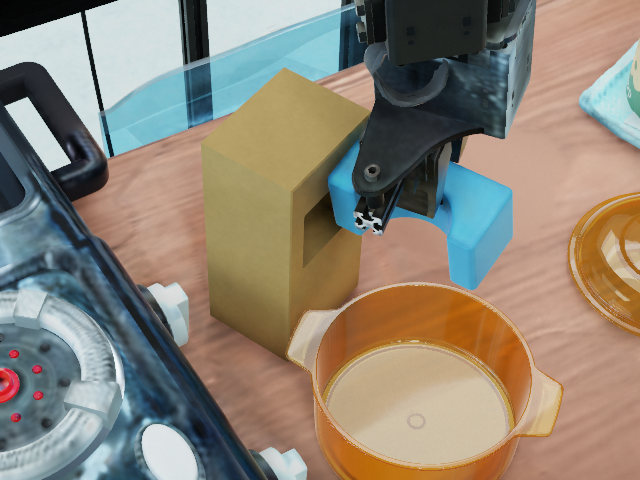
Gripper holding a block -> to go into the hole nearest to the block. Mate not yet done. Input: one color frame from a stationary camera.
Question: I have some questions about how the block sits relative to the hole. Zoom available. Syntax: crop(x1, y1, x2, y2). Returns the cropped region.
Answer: crop(240, 0, 610, 370)
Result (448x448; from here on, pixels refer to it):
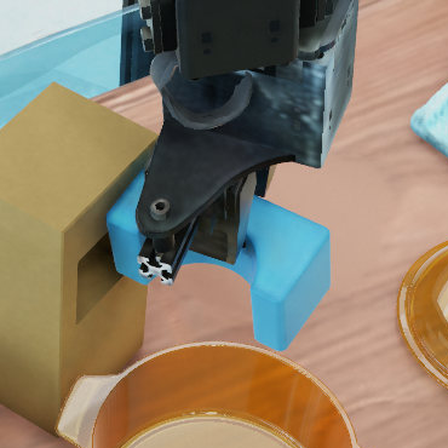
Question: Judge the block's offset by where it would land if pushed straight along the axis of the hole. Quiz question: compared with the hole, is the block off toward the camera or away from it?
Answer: Toward it
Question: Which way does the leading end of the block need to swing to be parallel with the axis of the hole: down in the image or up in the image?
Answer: up
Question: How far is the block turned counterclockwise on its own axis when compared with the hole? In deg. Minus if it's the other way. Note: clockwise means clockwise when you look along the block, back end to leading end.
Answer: 10
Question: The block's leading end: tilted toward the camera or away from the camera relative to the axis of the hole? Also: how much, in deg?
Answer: away, 3°
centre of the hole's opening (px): (106, 263)
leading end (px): (134, 210)
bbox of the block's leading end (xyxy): [102, 149, 164, 270]
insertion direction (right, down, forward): [-0.81, -0.45, 0.36]
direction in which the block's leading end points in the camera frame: [-0.82, -0.41, 0.41]
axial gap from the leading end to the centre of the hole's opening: 2 mm
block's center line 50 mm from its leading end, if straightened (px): (266, 280)
